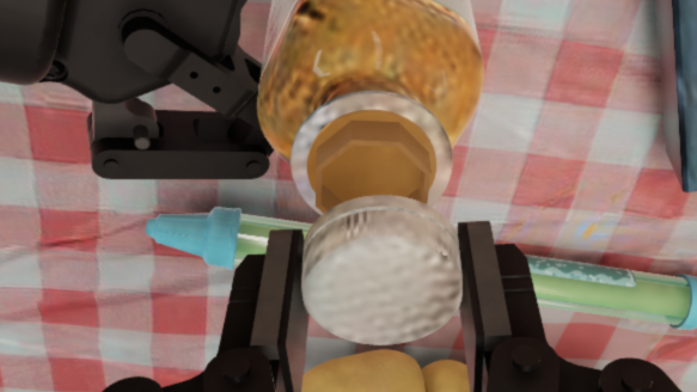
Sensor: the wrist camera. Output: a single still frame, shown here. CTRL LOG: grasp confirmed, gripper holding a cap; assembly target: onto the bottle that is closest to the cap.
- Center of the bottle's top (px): (372, 189)
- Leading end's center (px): (381, 252)
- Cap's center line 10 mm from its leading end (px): (382, 285)
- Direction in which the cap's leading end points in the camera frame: [-0.02, -0.71, 0.70]
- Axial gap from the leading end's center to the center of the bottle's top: 24.3 mm
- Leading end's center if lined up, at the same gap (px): (374, 251)
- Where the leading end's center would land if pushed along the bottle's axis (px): (379, 191)

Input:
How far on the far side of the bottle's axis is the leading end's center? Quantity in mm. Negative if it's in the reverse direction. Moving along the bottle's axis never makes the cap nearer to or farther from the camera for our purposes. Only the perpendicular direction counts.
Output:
0.5

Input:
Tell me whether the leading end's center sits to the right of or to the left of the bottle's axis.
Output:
Right

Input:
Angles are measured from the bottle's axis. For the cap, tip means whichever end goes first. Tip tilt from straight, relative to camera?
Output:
7° toward the camera.
